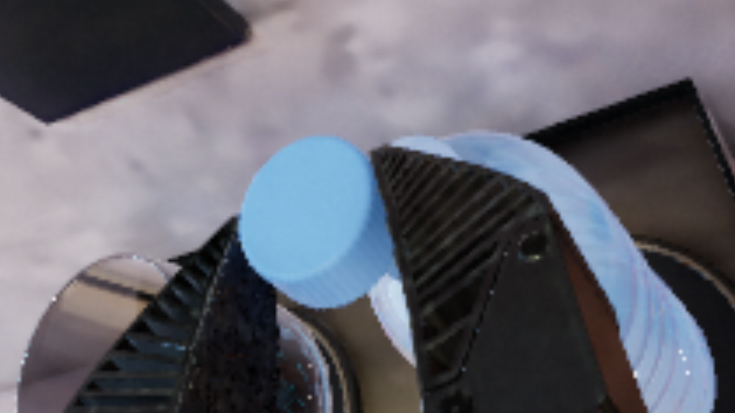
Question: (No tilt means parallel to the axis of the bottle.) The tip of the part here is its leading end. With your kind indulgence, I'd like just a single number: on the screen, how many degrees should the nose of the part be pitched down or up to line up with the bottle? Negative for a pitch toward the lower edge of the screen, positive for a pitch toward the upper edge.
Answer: +4°
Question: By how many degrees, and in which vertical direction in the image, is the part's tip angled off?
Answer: 4° down
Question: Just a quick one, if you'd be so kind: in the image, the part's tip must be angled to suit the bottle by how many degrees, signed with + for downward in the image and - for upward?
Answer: -4°
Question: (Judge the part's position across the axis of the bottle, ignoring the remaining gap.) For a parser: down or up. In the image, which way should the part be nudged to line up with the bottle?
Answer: up
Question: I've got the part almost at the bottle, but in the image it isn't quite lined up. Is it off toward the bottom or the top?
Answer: bottom
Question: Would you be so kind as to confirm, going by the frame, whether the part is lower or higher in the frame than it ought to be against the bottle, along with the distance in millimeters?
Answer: Lower, 15 mm
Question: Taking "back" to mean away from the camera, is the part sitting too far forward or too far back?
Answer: too far back
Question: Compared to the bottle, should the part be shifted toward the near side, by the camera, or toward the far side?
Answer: Toward the near side, 5 mm.
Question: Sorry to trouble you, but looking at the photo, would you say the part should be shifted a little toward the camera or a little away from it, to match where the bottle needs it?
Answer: toward
